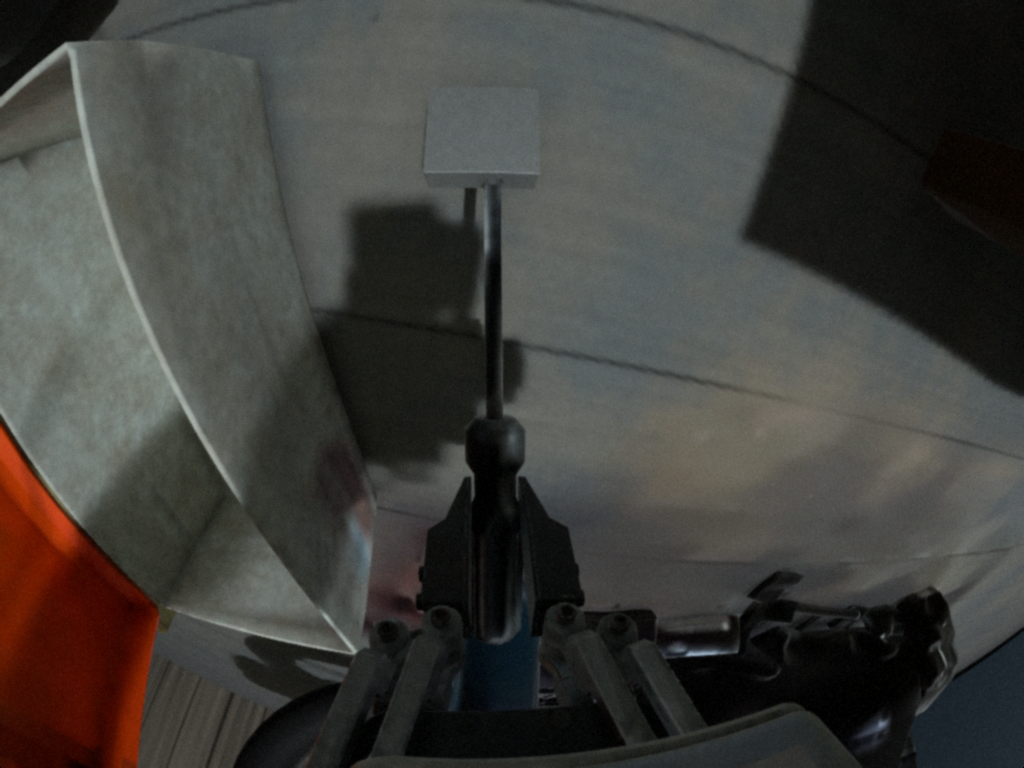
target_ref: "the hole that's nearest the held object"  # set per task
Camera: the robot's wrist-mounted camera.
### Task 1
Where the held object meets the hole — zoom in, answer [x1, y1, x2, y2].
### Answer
[430, 150, 560, 280]
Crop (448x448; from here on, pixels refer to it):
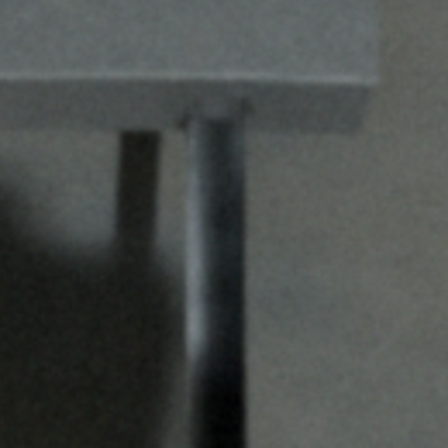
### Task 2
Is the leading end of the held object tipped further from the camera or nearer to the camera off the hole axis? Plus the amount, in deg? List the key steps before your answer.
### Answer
Leading end at (216, 119)
20 mm back along its center line: (213, 316)
If it were straight, that would be at (213, 313)
The difference has a component of 3.1 px further from the camera
At about 2.41 px/mm, that's 3.1 / 2.41 = 1.3 mm
Its rear end leans asin(1.3 / 20) = 4° that way, so its leading end points nearer to the camera
=> Nearer, 4°
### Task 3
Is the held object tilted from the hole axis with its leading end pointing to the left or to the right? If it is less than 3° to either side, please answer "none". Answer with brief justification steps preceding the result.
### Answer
Leading end at (216, 119)
20 mm back along its center line: (213, 316)
If it were straight, that would be at (213, 313)
The difference has a component of 0.4 px to the right
At about 10.5 px/mm, that's 0.4 / 10.5 = 0.0 mm
Its rear end leans asin(0.0 / 20) = 0° that way
=> none
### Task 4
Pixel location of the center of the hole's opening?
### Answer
(218, 108)
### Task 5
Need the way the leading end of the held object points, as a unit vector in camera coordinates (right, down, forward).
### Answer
[0.01, -0.99, -0.15]
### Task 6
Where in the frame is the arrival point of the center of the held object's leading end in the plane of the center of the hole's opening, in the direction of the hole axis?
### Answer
(217, 101)
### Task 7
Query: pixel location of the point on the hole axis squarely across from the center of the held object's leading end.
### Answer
(217, 127)
